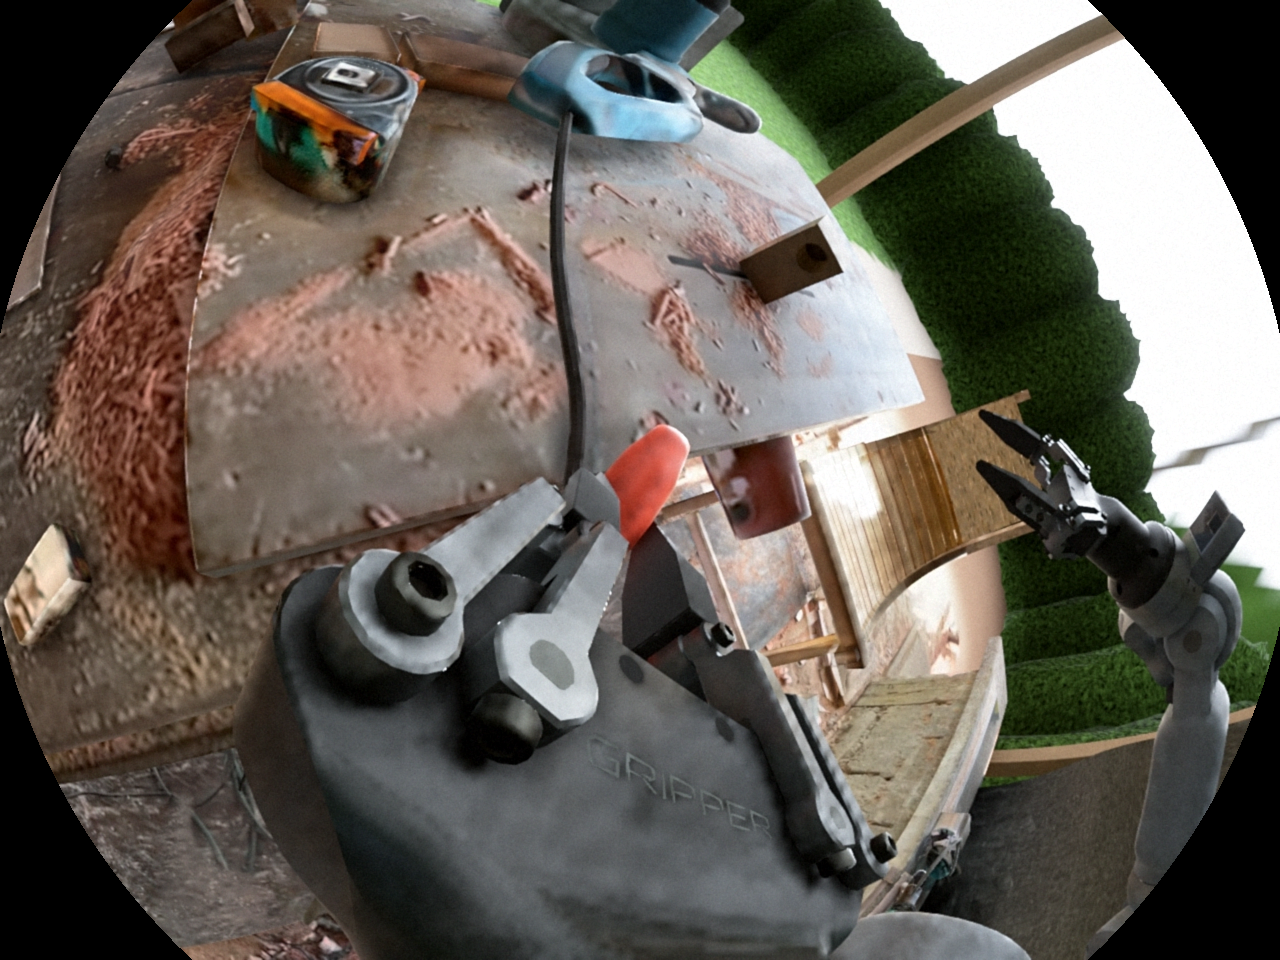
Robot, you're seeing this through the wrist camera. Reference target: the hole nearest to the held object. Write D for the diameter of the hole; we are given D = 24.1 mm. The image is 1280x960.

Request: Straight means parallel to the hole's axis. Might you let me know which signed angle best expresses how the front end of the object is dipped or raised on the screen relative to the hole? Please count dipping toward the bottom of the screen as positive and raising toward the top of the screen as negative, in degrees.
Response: -14°
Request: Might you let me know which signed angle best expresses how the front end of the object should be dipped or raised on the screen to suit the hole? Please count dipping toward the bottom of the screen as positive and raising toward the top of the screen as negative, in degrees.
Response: +14°
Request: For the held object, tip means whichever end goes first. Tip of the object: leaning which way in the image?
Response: Right
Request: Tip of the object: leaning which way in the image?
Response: Right
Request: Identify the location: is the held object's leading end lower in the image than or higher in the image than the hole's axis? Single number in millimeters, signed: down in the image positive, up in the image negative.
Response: 0.5
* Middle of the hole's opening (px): (811, 258)
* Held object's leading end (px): (672, 438)
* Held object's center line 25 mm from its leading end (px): (630, 493)
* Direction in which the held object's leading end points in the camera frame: [0.57, -0.75, 0.35]
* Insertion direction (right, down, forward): [0.49, -0.64, 0.59]
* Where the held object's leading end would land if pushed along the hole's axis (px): (810, 258)
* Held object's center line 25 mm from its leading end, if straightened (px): (636, 485)
